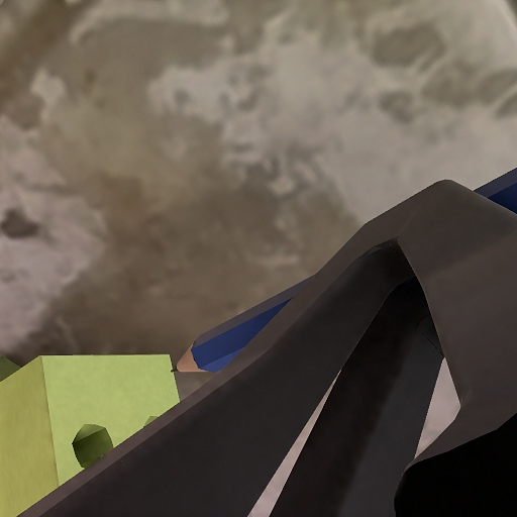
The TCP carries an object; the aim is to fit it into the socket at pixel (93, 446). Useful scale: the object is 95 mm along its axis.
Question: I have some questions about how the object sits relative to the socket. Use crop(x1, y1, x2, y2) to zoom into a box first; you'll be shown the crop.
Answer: crop(30, 217, 330, 517)
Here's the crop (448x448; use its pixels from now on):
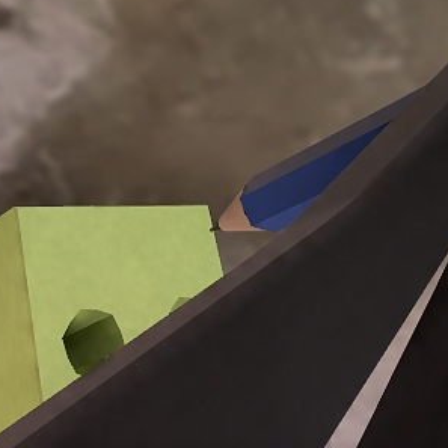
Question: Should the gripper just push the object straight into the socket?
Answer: Not yet. Tilt the object's tail end 5° away from the camera, pivoting on its leading end. Move the object 7.1 mm down in the image. Then guide it straight in.
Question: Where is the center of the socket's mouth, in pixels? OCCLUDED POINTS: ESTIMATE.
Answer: (94, 343)
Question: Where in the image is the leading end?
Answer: (210, 230)
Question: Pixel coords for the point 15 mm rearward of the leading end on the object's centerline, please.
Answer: (283, 194)
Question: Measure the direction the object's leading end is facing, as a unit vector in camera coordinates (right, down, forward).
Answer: [-0.68, 0.41, 0.60]
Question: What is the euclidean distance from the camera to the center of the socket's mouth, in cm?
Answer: 13.9 cm
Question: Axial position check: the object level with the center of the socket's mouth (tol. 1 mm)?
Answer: No
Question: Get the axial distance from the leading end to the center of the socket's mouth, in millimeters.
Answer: 32.6
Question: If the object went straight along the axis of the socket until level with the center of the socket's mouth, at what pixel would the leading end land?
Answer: (74, 300)
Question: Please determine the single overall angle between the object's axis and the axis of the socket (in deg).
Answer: 5
